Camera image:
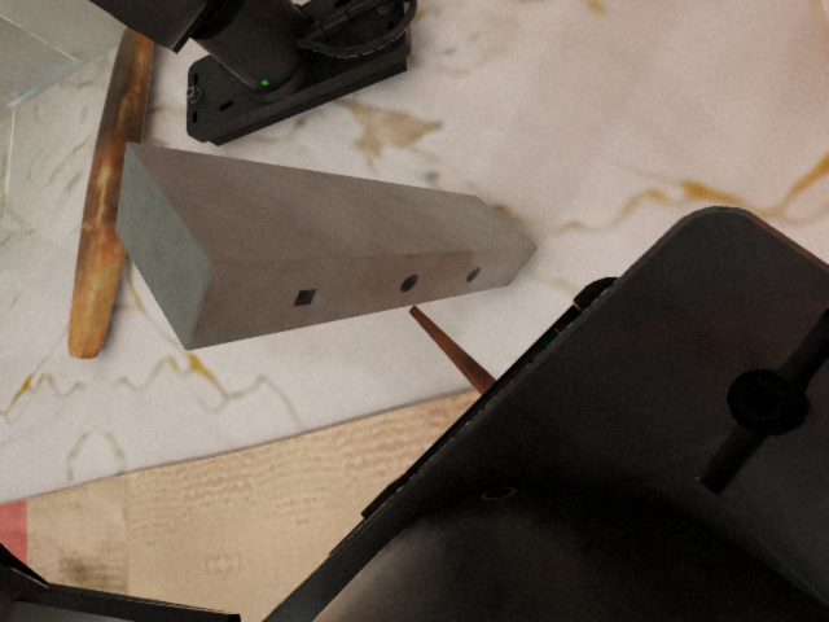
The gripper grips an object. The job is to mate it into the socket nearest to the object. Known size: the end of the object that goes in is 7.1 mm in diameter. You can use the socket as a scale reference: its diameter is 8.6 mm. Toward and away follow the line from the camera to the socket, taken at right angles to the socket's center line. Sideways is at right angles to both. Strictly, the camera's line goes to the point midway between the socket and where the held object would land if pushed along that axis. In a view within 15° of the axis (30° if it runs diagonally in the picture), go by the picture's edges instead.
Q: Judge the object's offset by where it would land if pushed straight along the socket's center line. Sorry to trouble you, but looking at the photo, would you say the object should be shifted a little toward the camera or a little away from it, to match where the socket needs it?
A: away
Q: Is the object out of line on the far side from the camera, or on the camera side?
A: On the camera side, 4.5 mm.
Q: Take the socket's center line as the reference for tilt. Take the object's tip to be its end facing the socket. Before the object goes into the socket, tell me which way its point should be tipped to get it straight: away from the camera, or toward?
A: Away
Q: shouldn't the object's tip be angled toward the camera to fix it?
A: no
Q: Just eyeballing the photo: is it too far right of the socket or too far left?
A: It's too far left.
